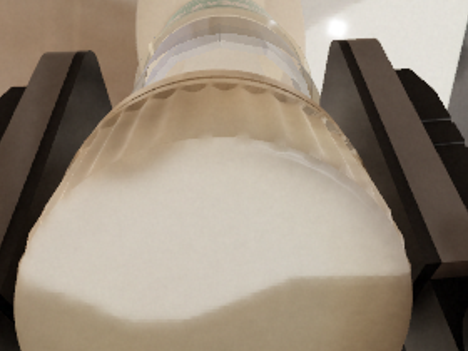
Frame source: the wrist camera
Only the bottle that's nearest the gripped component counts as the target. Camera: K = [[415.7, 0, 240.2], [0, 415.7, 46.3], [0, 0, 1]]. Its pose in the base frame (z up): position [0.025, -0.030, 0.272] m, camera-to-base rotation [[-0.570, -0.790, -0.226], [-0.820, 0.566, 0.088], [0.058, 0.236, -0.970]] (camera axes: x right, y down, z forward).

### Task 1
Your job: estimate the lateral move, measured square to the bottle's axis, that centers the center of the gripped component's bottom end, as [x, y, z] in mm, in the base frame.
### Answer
[0.4, -2.2, 0.0]

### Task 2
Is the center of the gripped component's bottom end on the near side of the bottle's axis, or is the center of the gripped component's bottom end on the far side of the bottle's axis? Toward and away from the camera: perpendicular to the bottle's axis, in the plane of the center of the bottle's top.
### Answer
far side

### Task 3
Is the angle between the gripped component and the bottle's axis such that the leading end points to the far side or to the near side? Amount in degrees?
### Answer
far side, 1 degree

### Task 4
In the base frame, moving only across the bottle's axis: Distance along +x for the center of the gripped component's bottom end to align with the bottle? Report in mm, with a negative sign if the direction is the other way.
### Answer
0.4

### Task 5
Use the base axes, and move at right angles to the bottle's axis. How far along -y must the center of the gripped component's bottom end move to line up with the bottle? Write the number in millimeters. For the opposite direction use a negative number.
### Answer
2.2

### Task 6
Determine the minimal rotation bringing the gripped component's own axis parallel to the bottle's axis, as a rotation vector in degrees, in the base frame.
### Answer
[0, -1, 0]

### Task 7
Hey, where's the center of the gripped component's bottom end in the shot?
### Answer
[219, 206]

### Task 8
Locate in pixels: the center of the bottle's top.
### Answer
[226, 130]

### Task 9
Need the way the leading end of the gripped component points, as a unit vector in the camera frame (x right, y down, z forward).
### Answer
[-0.05, -0.22, 0.97]

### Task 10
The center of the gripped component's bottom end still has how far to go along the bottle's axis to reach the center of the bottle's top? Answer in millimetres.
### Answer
21.8 mm

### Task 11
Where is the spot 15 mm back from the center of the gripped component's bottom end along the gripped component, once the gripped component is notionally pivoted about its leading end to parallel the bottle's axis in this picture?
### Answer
[220, 291]

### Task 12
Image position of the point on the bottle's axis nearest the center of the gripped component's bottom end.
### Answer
[230, 196]

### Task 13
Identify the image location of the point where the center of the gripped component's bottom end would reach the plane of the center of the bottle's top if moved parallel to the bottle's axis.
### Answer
[218, 138]
